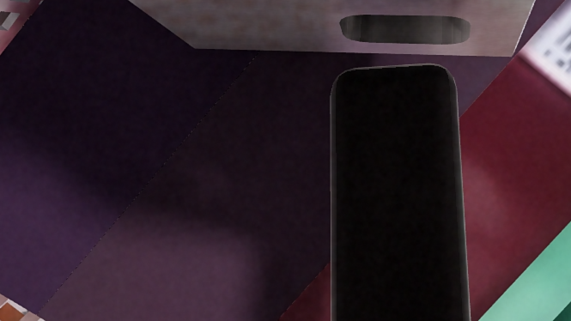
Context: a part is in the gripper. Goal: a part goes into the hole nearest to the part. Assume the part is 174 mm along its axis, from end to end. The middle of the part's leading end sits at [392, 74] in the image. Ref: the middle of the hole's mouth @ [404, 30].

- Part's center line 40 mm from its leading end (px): [400, 294]
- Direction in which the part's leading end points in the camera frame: [-0.04, -0.93, 0.38]
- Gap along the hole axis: 7.7 mm
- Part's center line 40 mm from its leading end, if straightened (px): [382, 293]
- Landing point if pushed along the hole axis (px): [394, 36]
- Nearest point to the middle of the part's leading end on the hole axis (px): [402, 69]
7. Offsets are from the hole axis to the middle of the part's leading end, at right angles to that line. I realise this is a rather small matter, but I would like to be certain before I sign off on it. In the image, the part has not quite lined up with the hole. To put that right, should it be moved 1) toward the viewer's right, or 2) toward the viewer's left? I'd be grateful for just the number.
1
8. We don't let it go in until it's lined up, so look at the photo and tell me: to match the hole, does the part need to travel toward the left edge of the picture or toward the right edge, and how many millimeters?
Toward the right edge, 1.8 mm
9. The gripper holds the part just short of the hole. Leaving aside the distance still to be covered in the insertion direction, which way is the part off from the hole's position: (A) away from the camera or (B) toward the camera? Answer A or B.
A
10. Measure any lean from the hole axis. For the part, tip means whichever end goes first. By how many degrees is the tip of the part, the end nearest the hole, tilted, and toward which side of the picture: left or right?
4° to the left
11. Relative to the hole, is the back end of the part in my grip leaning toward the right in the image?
Yes
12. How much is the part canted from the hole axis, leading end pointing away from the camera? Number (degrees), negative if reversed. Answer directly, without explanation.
9
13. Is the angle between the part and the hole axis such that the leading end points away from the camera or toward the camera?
Away
